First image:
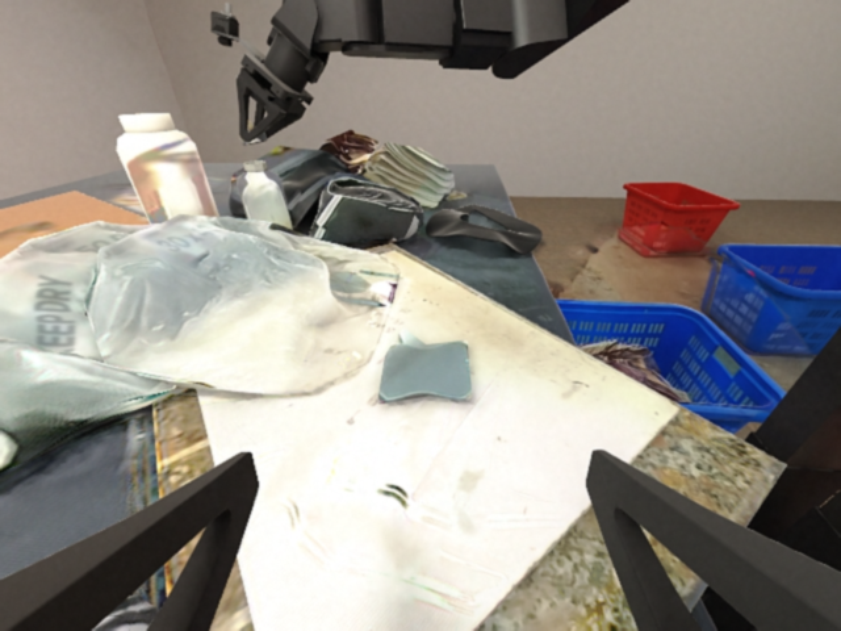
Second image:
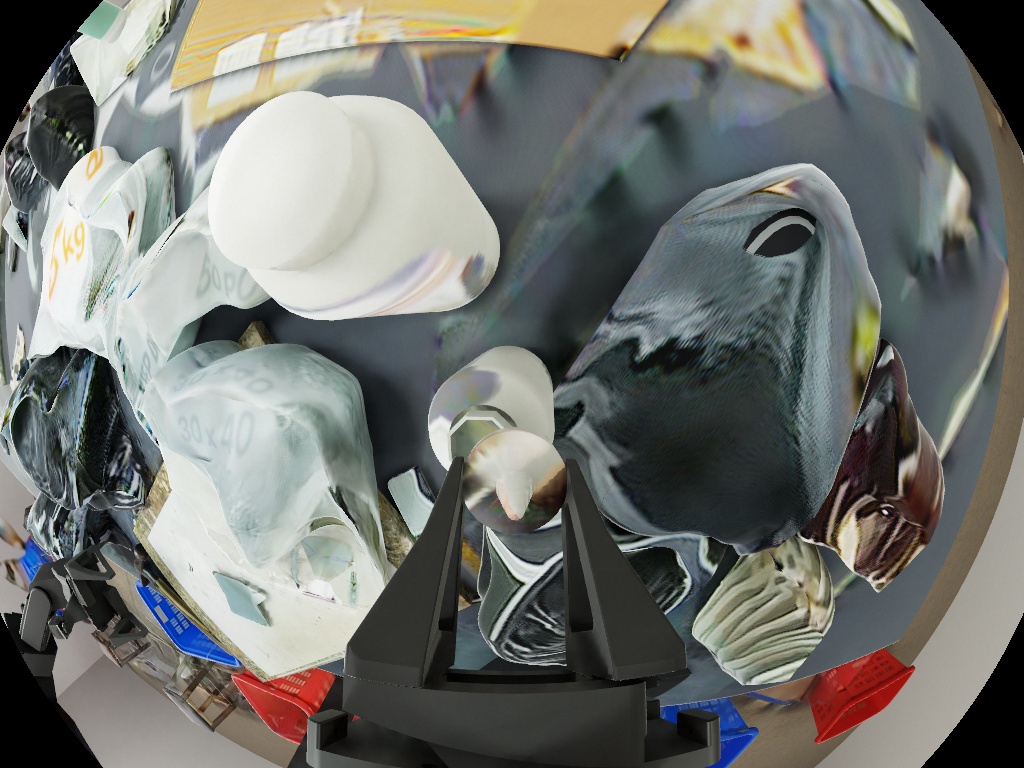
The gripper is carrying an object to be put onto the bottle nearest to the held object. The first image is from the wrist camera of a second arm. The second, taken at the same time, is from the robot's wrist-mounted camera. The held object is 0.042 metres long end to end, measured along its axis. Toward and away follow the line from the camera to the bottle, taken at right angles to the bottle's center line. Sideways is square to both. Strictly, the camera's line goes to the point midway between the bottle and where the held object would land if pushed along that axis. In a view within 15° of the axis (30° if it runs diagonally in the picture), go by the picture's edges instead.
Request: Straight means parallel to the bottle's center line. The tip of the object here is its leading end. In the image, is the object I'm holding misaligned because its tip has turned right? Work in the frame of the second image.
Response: No

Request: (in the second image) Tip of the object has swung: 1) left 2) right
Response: 1

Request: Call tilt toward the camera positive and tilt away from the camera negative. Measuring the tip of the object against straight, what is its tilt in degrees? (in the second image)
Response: -11°

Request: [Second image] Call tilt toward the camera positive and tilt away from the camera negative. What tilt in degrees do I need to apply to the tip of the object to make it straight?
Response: +11°

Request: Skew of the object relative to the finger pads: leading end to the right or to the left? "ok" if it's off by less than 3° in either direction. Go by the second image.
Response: ok
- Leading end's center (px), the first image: [255, 142]
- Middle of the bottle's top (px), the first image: [254, 162]
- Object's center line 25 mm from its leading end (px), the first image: [248, 124]
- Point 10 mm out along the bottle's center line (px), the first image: [252, 155]
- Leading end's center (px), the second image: [514, 475]
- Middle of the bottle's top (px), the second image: [480, 448]
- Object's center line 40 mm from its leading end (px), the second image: [515, 511]
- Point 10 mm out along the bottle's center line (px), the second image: [476, 457]
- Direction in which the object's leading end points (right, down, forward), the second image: [0.00, -0.02, 1.00]
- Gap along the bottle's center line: 25 mm
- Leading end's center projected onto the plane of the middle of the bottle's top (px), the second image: [518, 451]
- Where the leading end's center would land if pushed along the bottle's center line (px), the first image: [259, 160]
